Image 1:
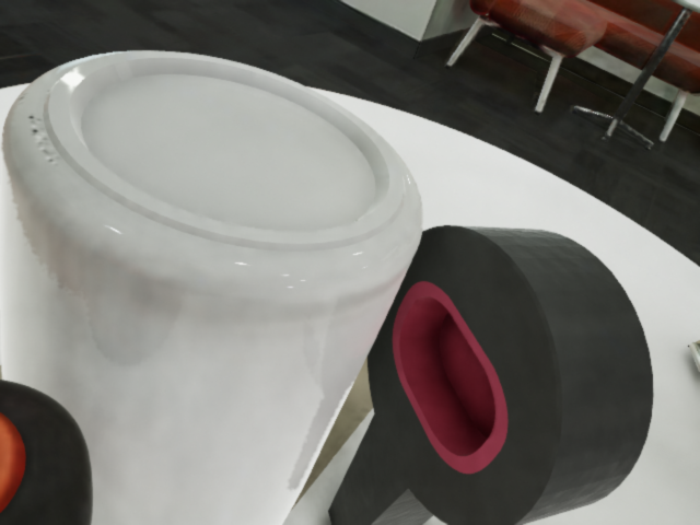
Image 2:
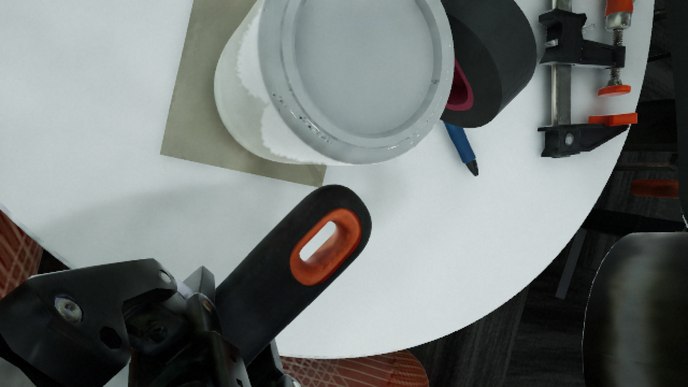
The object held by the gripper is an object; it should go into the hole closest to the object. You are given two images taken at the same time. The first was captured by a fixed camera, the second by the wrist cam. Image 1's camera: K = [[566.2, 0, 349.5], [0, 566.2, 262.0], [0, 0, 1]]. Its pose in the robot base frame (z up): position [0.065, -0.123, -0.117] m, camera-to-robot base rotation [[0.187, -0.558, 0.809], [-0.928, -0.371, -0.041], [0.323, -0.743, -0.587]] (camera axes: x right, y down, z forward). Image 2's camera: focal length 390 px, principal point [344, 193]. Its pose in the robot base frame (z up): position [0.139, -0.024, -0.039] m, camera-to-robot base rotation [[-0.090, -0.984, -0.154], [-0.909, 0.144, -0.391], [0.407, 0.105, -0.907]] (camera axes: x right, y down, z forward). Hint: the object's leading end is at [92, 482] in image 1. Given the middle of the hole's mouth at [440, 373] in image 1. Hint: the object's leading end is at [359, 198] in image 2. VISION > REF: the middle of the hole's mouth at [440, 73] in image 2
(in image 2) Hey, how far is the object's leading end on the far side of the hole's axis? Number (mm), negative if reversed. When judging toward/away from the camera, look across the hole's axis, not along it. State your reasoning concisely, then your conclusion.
Image 2: leading end at [359, 198], hole at [440, 73]
Image 1: leading end at [92, 482], hole at [440, 373]
Let g be the gap along the axis, d the offset away from image 2's camera, and s the offset downward in image 2
s ≈ 18.6 mm
In image 2 it looks 63.3 mm out along the axis: 0.82 g + 0.58 d - 0.03 s = 63.3
In image 1 it looks 10.1 mm across the axis (down is positive): 0.81 d + 0.58 s = 10.1
Solving: g = 78.5 mm, d = -0.8 mm
Answer: -0.8

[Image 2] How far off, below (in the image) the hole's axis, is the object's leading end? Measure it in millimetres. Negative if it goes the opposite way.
18.6

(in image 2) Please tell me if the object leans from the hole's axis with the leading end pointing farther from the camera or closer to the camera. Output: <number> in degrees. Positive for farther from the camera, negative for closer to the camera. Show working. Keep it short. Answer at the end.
If it were straight, the object would be seen about 75° from end-on
It's seen about 79° from end-on
Its rear end leans 79 - 75 = 4° farther from the camera, so its leading end points closer to the camera
Answer: -4
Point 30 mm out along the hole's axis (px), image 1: [331, 386]
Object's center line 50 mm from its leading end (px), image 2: [280, 272]
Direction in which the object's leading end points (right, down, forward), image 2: [0.73, -0.66, 0.17]
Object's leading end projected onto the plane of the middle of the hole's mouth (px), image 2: [464, 99]
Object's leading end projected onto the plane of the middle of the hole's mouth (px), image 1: [491, 416]

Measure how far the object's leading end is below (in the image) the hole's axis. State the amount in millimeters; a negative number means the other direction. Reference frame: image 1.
10.8

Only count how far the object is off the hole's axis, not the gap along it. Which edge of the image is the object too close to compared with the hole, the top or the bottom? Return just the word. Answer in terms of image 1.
bottom
